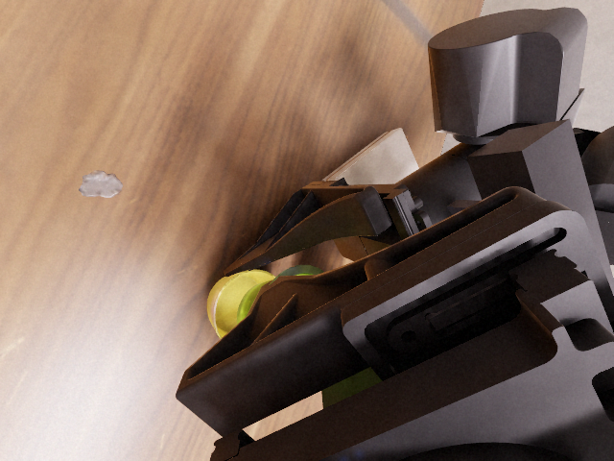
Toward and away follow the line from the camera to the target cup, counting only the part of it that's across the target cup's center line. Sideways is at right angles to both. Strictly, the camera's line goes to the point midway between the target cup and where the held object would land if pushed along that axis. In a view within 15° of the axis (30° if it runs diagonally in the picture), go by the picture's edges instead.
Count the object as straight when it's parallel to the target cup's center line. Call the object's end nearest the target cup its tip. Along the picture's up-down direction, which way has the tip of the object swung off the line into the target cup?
Downward

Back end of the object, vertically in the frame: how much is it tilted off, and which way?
8°, up

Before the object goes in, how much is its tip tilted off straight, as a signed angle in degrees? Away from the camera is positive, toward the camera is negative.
-4°

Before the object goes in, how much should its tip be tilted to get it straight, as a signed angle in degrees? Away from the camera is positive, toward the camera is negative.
+4°

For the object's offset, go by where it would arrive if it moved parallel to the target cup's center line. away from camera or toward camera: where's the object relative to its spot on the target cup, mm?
toward camera, 2.5 mm

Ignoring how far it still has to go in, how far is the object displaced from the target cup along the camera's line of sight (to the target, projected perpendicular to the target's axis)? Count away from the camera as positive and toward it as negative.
-2.5 mm
